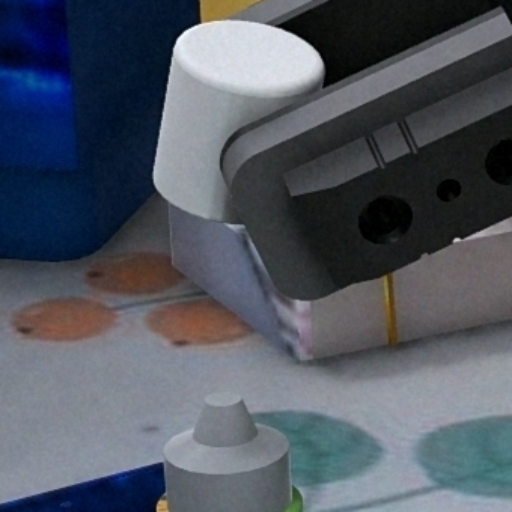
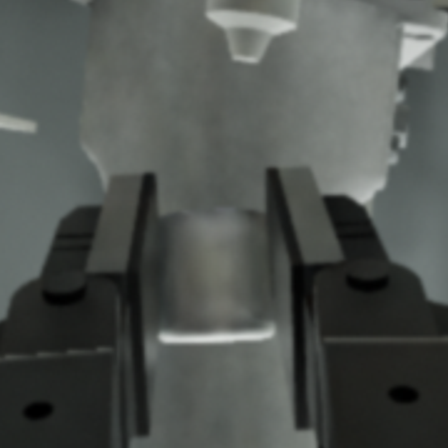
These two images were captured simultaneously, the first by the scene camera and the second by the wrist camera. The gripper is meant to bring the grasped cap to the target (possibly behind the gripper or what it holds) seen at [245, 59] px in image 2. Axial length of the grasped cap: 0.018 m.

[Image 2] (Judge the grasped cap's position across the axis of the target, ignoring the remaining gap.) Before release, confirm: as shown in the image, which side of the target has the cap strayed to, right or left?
Left

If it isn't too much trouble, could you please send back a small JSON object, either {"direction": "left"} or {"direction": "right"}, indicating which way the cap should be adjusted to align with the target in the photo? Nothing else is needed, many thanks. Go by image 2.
{"direction": "right"}

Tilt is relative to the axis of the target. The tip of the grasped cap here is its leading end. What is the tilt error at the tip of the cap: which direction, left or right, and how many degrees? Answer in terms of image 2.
Left, 10°

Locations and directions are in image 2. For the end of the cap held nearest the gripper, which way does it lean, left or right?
right

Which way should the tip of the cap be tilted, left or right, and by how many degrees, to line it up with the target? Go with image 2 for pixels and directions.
Right, 10 degrees

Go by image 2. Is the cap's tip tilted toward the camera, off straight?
No.

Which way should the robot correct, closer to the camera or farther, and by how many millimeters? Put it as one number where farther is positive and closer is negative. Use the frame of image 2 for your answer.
+2.4 mm
